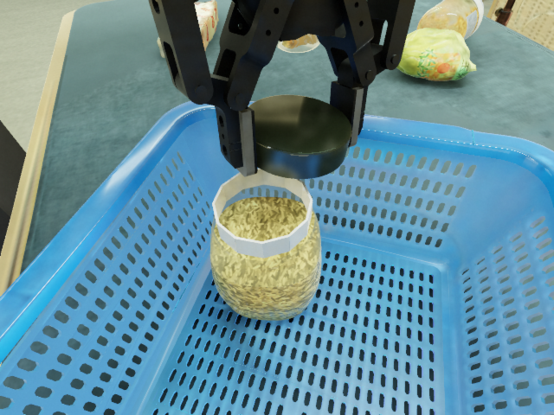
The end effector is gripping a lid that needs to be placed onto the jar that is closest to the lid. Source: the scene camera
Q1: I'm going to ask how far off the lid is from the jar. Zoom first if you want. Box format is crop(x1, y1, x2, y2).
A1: crop(150, 50, 390, 290)
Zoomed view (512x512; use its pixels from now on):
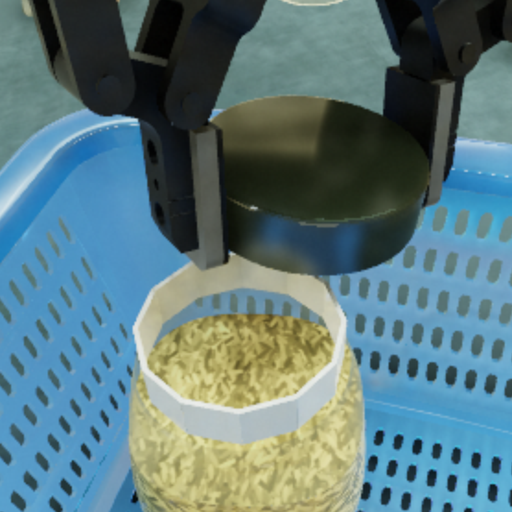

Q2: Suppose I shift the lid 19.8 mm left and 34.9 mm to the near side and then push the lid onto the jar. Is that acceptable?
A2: No. Swing the lid's back end 7° left and 4° to the near side, pivoting on its leading end. Then make that move, and guide it straight on.
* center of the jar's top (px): (239, 324)
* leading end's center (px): (305, 204)
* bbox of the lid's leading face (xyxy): [194, 145, 416, 277]
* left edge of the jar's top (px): (133, 328)
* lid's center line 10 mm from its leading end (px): (310, 174)
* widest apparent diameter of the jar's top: 213 px
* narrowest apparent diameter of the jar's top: 160 px
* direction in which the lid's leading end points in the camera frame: [-0.08, 0.70, 0.71]
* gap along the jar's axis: 11.2 mm
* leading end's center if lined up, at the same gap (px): (236, 295)
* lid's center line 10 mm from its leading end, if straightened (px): (306, 176)
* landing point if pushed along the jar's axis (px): (305, 234)
